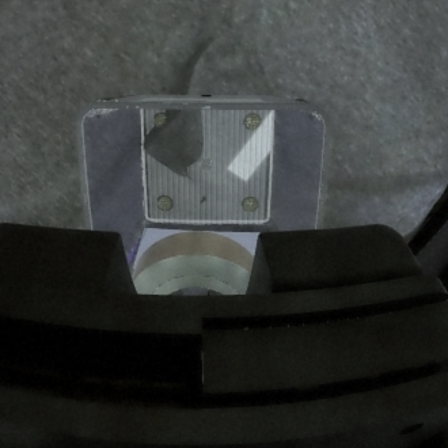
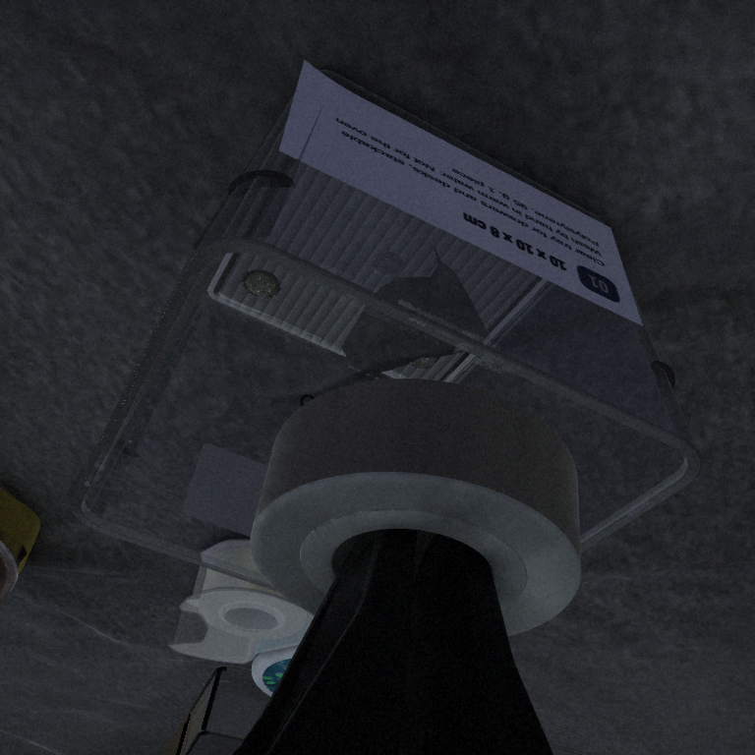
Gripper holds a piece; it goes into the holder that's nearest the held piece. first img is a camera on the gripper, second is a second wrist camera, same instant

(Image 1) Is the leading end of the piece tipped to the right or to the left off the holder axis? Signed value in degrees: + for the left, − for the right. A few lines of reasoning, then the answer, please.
Leading end at (197, 285)
10 mm back along its center line: (196, 300)
If it were straight, that would be at (196, 300)
The difference has a component of 0.5 px to the right
At about 2.57 px/mm, that's 0.5 / 2.57 = 0.2 mm
Its tail end leans asin(0.2 / 10) = 1° that way, so its leading end points to the left
Final answer: 1

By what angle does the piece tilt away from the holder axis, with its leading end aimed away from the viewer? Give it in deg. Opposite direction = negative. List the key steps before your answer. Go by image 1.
Leading end at (197, 285)
10 mm back along its center line: (196, 300)
If it were straight, that would be at (196, 300)
The difference has a component of 0.3 px toward the viewer
At about 1.9 px/mm, that's 0.3 / 1.9 = 0.2 mm
Its tail end leans asin(0.2 / 10) = 1° that way, so its leading end points away from the viewer
Final answer: 1

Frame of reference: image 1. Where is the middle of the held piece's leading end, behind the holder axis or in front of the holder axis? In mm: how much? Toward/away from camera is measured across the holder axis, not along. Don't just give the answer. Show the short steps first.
Image 1: leading end at (197, 285), holder at (202, 223)
Image 2: leading end at (422, 478), holder at (355, 493)
Let g be the gap along the axis, d the offset away from image 1's camera, and s the offset to the right in image 1
s ≈ 0.2 mm
In image 1 it looks 26.6 mm out along the axis: 0.47 g + 0.88 d = 26.6
In image 2 it looks -4.2 mm out along the axis: 0.83 g - 0.49 d - 0.25 s = -4.2
Solving: g = 9.8 mm, d = 25.0 mm
Final answer: 25.0 mm behind

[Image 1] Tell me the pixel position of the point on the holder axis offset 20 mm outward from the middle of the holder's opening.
(200, 248)

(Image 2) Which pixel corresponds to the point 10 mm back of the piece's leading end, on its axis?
(416, 526)

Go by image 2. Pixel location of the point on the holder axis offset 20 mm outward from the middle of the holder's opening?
(343, 582)

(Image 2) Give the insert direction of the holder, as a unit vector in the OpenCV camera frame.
[0.10, -0.74, 0.66]

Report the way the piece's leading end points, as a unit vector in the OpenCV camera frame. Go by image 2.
[0.12, -0.74, 0.66]

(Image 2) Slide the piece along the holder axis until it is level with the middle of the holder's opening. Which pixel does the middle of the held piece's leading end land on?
(425, 434)

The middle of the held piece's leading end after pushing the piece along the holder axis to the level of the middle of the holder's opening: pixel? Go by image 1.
(198, 272)

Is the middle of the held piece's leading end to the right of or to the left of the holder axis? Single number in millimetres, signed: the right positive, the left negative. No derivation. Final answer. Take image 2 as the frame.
12.1

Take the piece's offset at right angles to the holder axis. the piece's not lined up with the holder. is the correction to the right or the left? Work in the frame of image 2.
to the left
